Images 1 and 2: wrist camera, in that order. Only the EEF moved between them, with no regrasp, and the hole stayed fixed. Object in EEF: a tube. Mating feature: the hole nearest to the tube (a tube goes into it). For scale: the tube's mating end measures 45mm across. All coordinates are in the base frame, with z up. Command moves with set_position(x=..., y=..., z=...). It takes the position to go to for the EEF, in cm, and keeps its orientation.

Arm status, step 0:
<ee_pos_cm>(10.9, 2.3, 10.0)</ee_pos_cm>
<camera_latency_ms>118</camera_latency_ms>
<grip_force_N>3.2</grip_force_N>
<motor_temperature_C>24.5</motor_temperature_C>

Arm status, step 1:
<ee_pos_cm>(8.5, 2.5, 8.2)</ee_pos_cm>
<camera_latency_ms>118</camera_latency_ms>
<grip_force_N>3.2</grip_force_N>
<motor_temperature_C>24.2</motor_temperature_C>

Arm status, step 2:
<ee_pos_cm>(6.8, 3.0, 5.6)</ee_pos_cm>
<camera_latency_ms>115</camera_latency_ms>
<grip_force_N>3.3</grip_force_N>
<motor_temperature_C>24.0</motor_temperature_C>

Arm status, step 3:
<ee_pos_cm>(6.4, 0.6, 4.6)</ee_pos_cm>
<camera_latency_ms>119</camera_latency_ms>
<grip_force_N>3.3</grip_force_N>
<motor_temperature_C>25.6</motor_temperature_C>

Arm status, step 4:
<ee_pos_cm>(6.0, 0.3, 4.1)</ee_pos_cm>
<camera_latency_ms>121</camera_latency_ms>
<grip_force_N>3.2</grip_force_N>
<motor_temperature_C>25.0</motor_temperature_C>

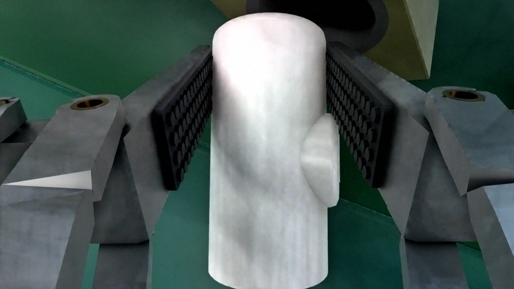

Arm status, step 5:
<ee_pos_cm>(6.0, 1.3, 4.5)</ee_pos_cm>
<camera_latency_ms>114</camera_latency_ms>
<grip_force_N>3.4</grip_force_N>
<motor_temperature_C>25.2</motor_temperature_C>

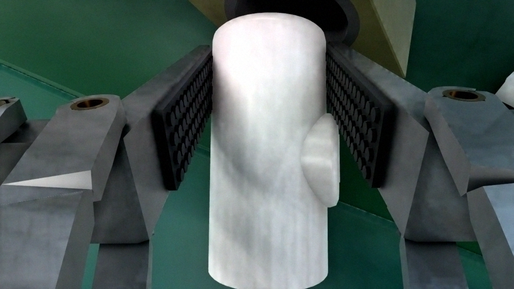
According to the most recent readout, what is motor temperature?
25.2 C
